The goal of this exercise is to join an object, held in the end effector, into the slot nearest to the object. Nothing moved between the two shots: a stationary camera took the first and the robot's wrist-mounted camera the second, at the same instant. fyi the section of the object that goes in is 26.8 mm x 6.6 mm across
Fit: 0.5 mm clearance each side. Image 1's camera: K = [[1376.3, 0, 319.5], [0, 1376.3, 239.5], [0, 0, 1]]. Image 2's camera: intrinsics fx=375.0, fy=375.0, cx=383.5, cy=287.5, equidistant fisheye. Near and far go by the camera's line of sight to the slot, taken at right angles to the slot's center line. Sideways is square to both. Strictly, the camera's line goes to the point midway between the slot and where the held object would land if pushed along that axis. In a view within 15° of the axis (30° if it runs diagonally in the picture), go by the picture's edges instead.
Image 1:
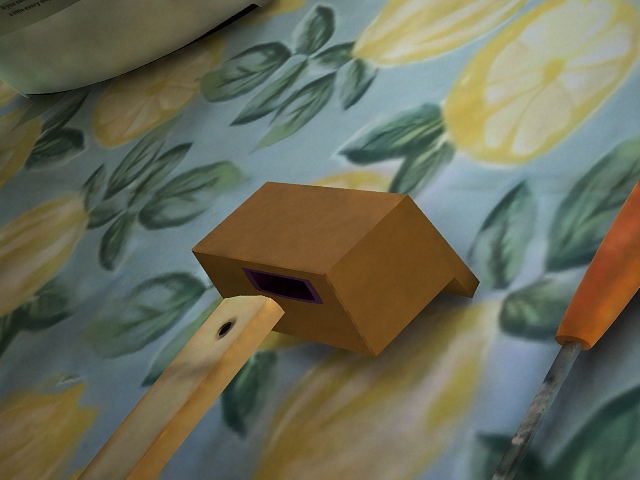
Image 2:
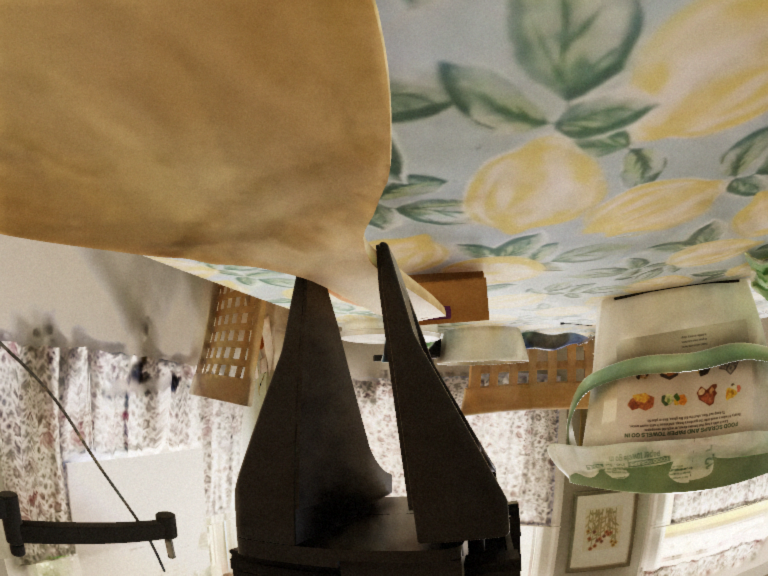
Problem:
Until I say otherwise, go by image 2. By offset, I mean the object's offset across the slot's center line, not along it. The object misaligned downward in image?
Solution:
Yes
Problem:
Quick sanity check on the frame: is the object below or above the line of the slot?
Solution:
Below
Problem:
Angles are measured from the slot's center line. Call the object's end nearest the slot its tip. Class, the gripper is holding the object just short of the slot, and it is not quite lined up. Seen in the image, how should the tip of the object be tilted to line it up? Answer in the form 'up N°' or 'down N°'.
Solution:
up 6°
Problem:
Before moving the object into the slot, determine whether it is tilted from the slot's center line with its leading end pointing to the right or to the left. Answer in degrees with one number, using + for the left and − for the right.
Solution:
-4
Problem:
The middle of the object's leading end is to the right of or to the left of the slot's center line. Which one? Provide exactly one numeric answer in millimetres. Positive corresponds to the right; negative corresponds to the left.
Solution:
1.6
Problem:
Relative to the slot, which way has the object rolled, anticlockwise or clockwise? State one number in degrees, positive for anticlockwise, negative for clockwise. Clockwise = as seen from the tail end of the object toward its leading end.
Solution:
7
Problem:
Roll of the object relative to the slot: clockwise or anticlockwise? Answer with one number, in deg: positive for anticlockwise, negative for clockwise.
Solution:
7
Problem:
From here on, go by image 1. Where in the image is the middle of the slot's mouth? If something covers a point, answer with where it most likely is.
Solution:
(282, 286)
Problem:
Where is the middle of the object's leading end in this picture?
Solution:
(257, 301)
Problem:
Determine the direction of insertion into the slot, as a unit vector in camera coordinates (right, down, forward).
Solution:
[0.67, -0.63, 0.41]
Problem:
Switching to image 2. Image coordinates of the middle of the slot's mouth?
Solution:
(425, 313)
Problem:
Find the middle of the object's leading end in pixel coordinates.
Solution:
(427, 315)
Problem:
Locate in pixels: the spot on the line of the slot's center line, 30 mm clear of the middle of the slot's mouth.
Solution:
(421, 315)
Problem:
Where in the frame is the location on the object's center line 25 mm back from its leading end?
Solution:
(420, 312)
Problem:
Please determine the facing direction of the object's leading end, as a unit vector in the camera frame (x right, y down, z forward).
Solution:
[0.27, 0.15, 0.95]
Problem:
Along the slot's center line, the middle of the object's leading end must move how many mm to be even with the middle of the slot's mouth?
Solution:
7.9 mm
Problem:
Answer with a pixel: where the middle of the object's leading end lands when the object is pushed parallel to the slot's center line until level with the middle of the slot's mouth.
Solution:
(428, 314)
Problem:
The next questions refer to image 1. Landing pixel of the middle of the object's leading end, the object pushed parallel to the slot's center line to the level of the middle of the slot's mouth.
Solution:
(277, 283)
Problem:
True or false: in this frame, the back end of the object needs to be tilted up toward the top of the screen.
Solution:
True
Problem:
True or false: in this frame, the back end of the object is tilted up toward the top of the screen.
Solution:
False
